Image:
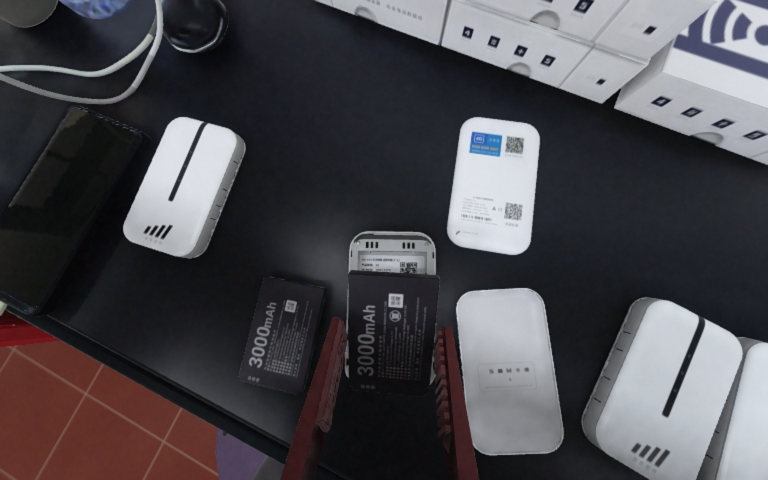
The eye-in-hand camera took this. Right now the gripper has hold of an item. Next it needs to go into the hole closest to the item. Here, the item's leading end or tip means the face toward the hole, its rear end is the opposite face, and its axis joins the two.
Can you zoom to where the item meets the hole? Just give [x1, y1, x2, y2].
[250, 210, 520, 480]
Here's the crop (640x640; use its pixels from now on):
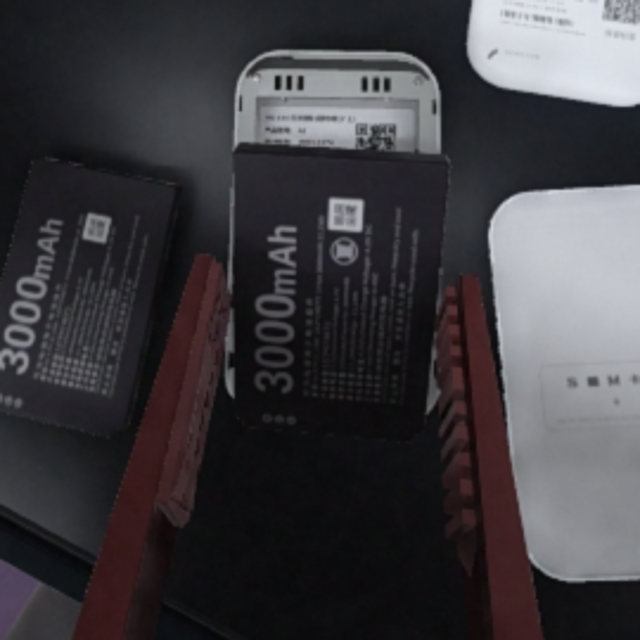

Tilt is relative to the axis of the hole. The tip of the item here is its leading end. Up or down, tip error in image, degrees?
Up 22°

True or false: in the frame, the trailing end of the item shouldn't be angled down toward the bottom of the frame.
True

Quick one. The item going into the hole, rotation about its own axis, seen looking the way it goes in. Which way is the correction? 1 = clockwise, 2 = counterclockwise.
2

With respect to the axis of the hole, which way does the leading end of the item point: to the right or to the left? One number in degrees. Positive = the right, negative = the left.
2

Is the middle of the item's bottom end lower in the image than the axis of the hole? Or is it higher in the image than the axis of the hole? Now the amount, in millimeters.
11.2 mm lower

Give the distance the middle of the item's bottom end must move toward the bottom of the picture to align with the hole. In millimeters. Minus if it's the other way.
-11.2

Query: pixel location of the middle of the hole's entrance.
[334, 228]

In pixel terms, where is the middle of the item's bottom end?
[334, 289]

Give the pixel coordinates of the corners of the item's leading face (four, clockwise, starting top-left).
[237, 140], [447, 152], [421, 422], [237, 406]

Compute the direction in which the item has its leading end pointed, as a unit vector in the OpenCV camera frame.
[0.07, -0.24, 0.97]

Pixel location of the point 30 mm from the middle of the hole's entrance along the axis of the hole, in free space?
[333, 246]

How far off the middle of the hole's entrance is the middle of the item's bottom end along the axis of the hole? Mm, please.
Unclear from nearly end-on: roughly 17 to 35 mm. A look from the side would settle it.

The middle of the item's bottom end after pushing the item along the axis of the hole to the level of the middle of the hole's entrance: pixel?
[335, 268]
